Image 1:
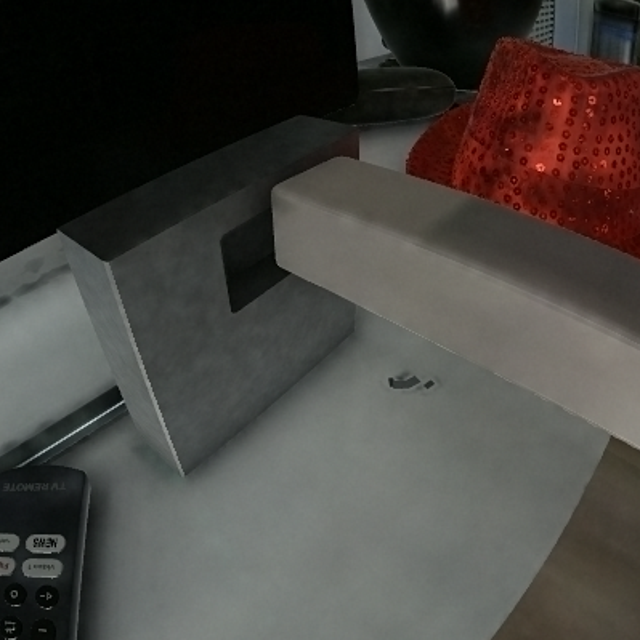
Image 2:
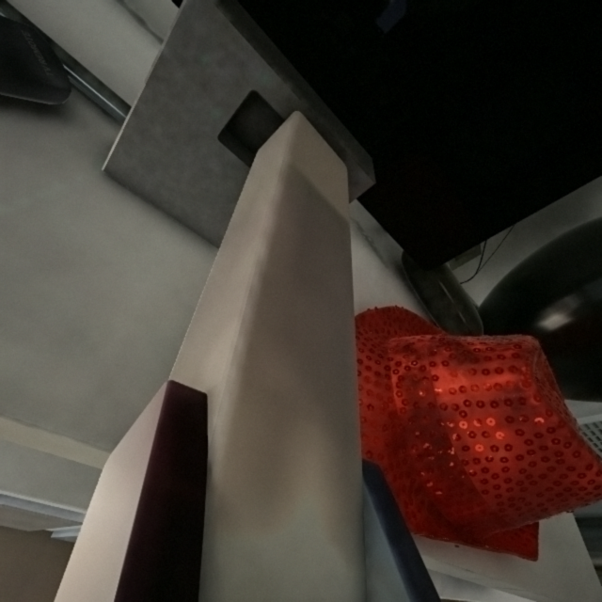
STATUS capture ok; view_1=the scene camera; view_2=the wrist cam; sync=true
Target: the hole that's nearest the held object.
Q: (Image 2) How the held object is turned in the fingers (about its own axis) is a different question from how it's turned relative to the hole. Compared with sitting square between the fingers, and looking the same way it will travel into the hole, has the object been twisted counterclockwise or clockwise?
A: clockwise
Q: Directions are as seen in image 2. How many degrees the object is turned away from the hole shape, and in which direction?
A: 2° clockwise
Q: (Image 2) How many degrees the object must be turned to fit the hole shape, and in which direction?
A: 2° counterclockwise
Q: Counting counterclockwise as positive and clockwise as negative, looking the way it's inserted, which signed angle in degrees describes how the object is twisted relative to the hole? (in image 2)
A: -2°
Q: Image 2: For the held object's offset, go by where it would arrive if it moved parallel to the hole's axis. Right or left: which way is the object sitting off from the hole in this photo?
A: right
